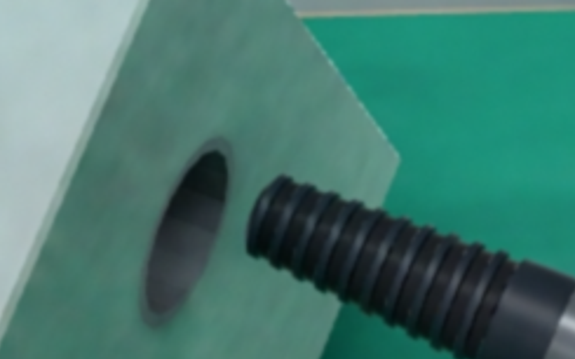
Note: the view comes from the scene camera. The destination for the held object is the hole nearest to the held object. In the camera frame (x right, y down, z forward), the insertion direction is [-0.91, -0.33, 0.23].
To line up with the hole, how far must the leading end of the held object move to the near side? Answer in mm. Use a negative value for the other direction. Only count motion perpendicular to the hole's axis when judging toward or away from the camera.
-5

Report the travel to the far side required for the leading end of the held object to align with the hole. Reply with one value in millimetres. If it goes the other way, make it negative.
5

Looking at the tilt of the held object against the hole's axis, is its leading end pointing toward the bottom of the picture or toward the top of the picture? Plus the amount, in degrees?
Up, 2°

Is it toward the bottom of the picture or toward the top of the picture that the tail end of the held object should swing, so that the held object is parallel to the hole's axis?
Up

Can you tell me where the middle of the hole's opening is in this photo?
(187, 232)

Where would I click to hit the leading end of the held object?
(258, 211)

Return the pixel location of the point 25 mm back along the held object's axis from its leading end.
(498, 314)

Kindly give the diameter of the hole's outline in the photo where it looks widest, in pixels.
174 px

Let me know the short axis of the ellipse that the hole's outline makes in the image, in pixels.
55 px

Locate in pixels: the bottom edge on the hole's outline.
(155, 315)

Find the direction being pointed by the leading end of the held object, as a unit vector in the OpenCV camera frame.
[-0.91, -0.38, 0.18]

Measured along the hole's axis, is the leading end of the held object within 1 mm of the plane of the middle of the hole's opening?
No

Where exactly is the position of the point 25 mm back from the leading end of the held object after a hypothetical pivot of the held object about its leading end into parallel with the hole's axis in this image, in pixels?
(500, 302)

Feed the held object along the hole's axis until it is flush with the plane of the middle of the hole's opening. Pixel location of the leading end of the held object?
(187, 184)
